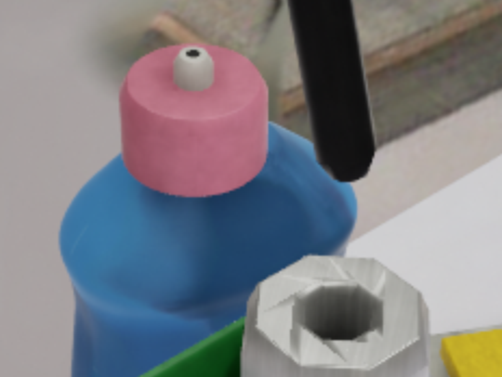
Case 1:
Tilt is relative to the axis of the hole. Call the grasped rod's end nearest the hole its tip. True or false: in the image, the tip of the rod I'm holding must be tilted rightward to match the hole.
False
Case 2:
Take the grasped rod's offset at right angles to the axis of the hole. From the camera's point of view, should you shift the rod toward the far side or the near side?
The far side
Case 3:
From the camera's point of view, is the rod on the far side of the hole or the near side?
The near side
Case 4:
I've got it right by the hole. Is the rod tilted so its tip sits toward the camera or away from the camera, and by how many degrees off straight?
Tip toward the camera, 14.6°
